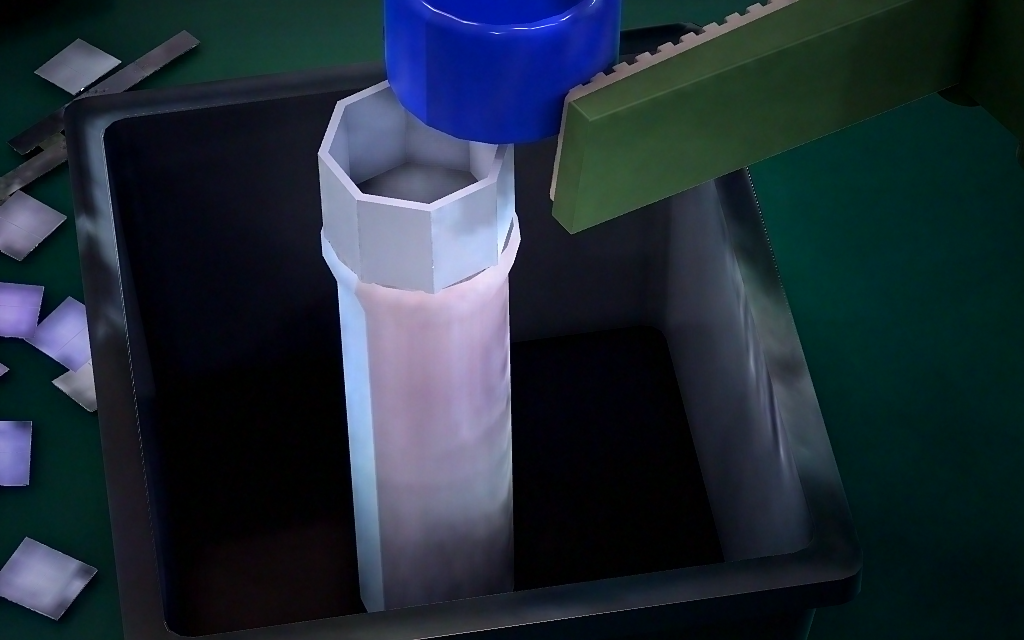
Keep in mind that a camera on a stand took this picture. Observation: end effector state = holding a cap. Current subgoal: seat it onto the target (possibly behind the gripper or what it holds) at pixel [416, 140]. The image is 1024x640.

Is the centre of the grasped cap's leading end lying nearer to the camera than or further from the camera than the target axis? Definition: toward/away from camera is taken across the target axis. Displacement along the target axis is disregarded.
Further

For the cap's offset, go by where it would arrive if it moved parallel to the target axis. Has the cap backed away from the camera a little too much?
Yes

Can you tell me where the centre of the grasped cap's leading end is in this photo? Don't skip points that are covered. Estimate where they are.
[501, 61]

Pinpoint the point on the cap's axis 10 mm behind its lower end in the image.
[502, 11]

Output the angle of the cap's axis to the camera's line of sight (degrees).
46 degrees

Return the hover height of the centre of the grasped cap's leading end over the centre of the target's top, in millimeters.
8 mm

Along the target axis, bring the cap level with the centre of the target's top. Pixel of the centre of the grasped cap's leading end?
[502, 99]
